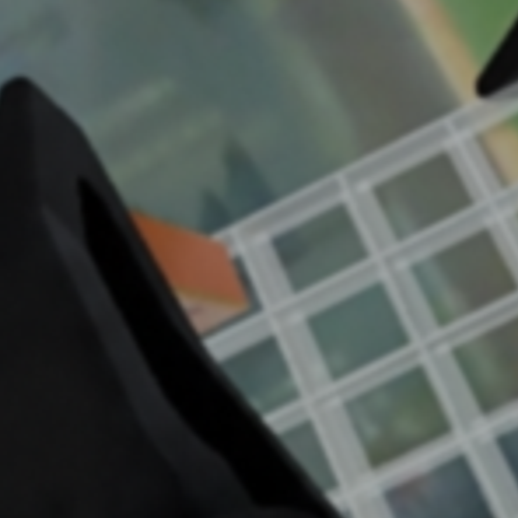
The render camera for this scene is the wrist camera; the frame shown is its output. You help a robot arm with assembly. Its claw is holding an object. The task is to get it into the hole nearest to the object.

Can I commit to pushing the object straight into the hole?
Not yet. Swing the object's rear end 5.8 deg toward the viewer, pivoting on its leading end. Then push it straight in.
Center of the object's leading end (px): (190, 298)
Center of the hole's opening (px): (196, 296)
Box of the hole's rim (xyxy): [131, 232, 263, 362]
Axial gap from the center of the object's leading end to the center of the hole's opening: 1 mm
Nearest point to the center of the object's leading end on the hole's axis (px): (193, 296)
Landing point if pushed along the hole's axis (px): (193, 299)
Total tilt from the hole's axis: 5.8 deg
